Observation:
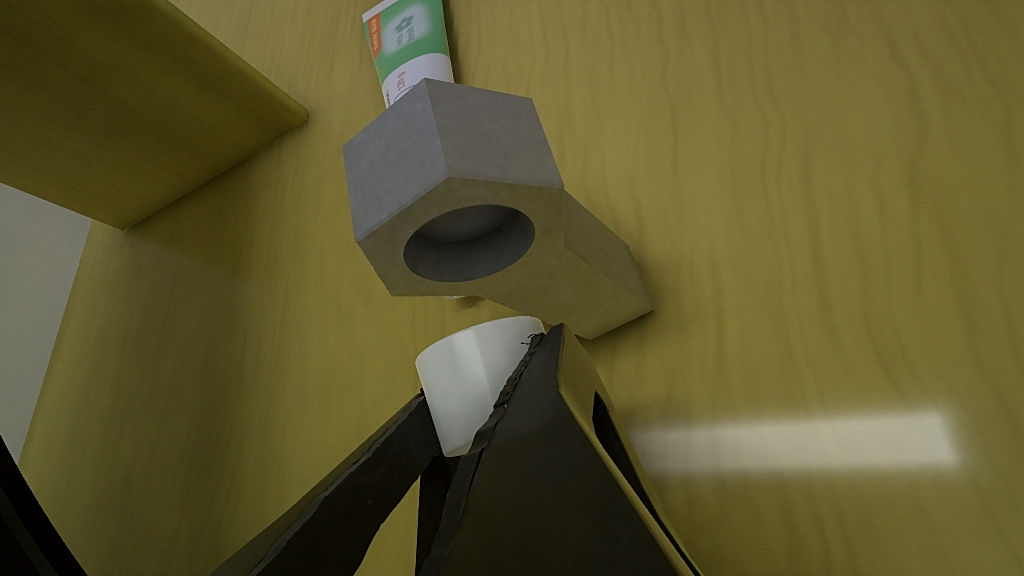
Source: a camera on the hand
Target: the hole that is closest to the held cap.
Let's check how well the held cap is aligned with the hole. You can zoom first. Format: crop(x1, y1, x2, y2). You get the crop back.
crop(250, 120, 590, 460)
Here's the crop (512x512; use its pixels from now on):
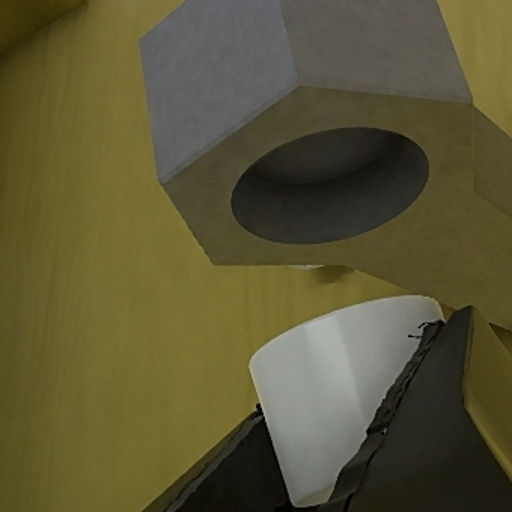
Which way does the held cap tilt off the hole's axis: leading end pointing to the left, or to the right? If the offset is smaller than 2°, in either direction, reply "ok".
Left
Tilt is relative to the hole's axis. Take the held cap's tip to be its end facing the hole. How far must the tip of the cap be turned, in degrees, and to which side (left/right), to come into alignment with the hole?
4.3 degrees, right
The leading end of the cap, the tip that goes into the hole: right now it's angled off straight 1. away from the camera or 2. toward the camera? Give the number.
2
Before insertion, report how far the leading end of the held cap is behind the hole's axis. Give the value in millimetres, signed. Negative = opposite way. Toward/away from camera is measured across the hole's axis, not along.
5.3
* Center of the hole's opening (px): [332, 191]
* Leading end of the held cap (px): [345, 335]
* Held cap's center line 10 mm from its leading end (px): [369, 410]
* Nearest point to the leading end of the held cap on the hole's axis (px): [363, 314]
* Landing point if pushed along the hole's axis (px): [316, 216]
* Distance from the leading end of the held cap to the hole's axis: 6.0 mm
